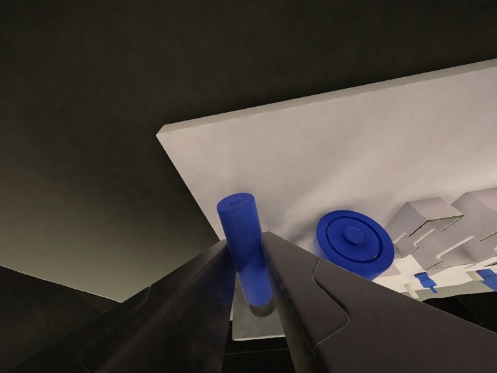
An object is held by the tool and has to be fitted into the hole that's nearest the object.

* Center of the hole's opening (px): (261, 295)
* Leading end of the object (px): (258, 290)
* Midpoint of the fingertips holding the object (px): (250, 241)
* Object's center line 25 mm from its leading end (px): (248, 252)
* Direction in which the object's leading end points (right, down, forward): [0.20, 0.91, 0.36]
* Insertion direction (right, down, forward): [0.17, 0.70, 0.69]

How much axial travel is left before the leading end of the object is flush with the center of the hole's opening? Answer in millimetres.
Hard to tell when looking along the axis: probably 2 to 13 mm. A side view would settle it.
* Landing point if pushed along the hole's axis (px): (261, 295)
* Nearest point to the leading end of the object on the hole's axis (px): (258, 291)
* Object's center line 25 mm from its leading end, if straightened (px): (250, 275)

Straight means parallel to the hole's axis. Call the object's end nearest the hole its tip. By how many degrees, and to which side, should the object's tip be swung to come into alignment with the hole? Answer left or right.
2 degrees, left

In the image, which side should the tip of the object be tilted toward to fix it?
Left

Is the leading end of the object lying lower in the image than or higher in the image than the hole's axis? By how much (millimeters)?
0 mm

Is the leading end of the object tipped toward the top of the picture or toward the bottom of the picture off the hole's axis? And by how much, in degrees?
Down, 22°
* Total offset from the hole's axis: 0 mm
